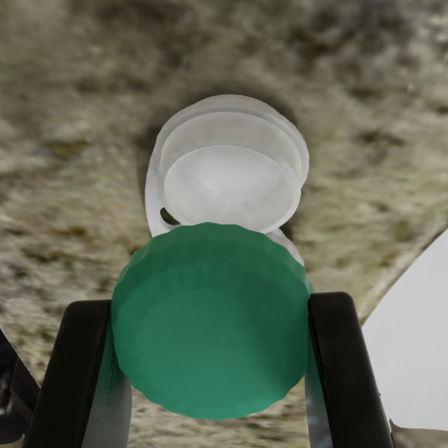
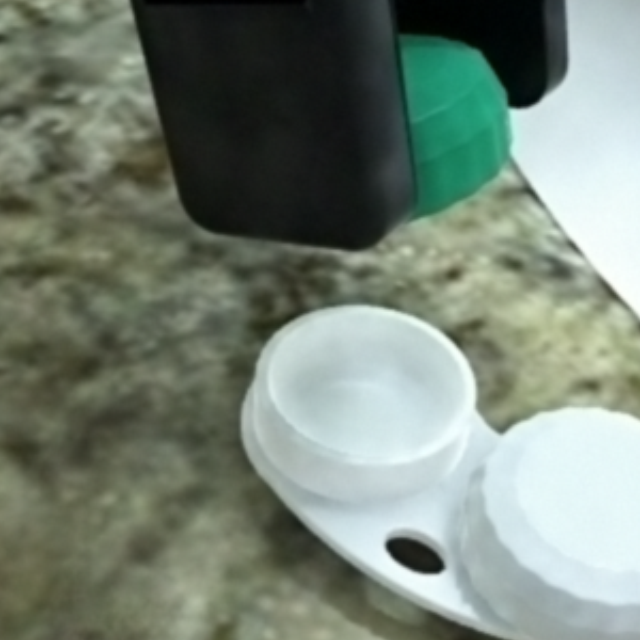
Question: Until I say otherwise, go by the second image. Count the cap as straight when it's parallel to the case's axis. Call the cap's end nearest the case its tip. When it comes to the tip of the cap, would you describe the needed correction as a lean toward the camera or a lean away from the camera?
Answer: Away
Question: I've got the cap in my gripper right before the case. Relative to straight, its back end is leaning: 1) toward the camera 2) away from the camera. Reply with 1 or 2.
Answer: 2
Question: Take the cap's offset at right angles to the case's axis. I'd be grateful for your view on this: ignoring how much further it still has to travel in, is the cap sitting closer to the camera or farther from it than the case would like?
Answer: farther
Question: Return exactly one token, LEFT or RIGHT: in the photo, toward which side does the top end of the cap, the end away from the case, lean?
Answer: LEFT
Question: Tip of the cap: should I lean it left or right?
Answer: Left.
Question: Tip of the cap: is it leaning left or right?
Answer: Right.
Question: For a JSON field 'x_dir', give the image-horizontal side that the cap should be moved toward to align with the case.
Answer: right
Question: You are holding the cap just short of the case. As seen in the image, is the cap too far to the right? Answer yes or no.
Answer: No
